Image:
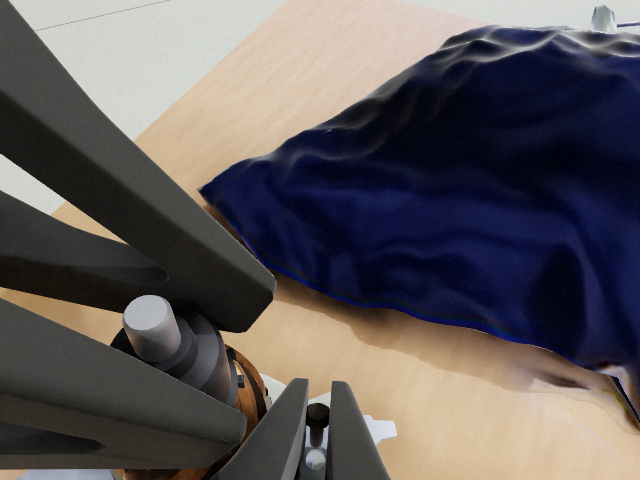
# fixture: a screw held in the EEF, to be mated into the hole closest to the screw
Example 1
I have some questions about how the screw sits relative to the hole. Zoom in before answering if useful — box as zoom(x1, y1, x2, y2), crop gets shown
zoom(260, 380, 360, 480)
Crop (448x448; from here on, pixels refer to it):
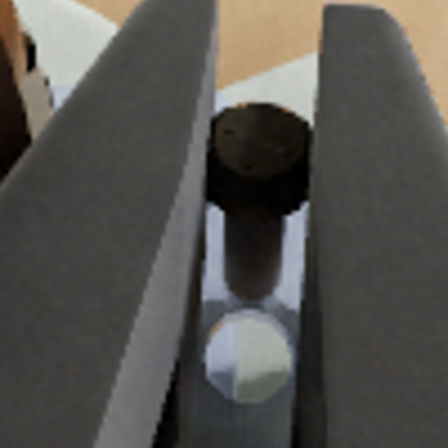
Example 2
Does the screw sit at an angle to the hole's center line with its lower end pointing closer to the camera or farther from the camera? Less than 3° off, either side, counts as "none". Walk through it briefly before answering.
If it were straight, the screw would be seen about 19° from end-on
It's seen about 35° from end-on
Its rear end leans 35 - 19 = 16° farther from the camera, so its lower end points closer to the camera
Answer: closer
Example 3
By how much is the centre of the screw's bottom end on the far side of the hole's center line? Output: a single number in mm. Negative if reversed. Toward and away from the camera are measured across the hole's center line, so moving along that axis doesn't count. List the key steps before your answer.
Lower end at (251, 279), hole at (248, 355)
Gap along the axis ≈ 4.6 mm
Pushed straight in, it lands at (249, 314)
Its miss has a component of 41.0 px farther from the camera
Scale that way ≈ 22.0 px/mm
Offset = 41.0 / 22.0 = 1.9 mm
Answer: 1.9
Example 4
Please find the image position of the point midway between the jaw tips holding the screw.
(265, 103)
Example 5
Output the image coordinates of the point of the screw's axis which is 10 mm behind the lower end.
(259, 137)
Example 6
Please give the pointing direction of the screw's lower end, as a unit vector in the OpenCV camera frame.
[-0.04, 0.83, 0.56]
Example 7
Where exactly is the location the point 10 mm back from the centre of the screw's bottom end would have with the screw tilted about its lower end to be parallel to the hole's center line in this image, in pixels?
(258, 197)
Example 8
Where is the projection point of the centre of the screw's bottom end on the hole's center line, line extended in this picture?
(251, 322)
